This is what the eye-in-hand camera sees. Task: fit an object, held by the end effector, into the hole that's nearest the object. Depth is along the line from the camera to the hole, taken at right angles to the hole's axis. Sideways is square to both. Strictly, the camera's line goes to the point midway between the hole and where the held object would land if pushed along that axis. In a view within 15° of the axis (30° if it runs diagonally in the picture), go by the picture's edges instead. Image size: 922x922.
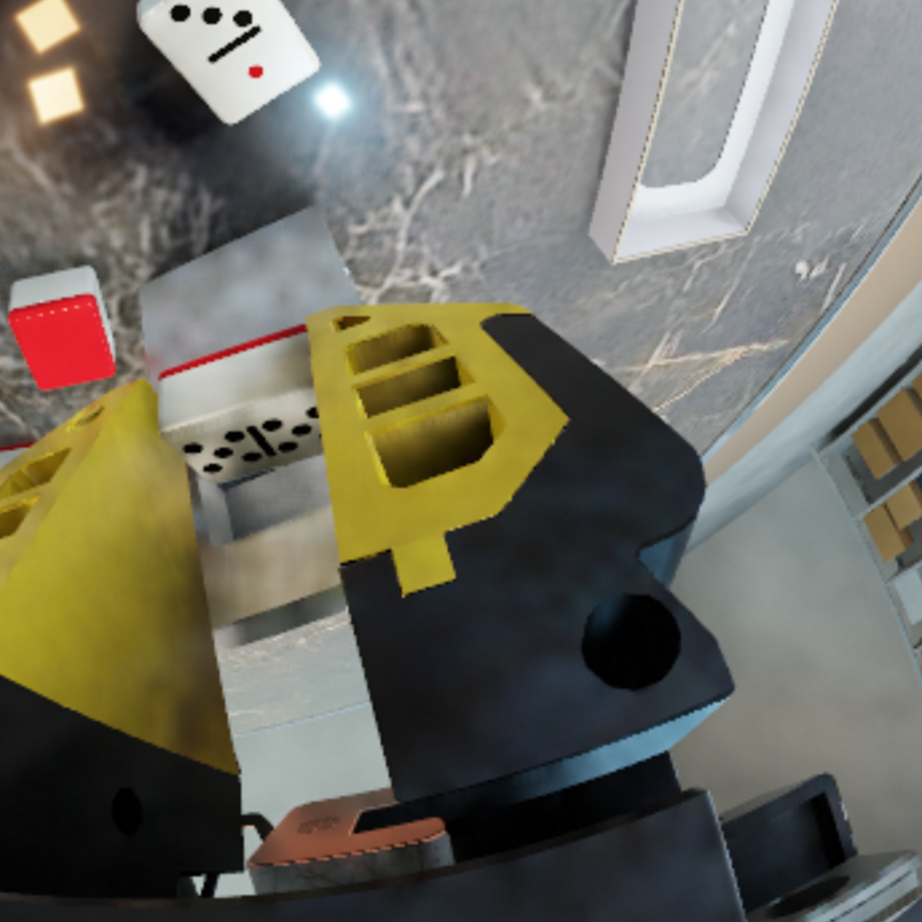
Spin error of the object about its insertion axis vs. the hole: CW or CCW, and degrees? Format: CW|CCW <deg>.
CW 7
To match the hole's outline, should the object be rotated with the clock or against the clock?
against
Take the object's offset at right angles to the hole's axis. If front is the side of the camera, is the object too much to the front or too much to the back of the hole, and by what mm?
Too much to the back, 6.4 mm.
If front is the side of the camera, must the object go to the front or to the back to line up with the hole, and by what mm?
To the front, 6.4 mm.
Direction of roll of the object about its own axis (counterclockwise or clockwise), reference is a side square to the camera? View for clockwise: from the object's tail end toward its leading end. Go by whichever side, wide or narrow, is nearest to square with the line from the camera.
Clockwise
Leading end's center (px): [278, 438]
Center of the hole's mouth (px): [283, 475]
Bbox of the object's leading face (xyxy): [207, 387, 358, 488]
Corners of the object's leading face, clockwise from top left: [207, 429], [345, 387], [358, 447], [211, 488]
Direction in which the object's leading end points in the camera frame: [0.29, 0.46, 0.84]
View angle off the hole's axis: 31°
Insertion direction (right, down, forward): [0.31, 0.43, 0.85]
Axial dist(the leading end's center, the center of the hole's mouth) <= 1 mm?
Yes
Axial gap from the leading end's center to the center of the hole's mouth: 0.7 mm
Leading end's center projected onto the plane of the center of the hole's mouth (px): [279, 439]
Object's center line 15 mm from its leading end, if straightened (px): [247, 399]
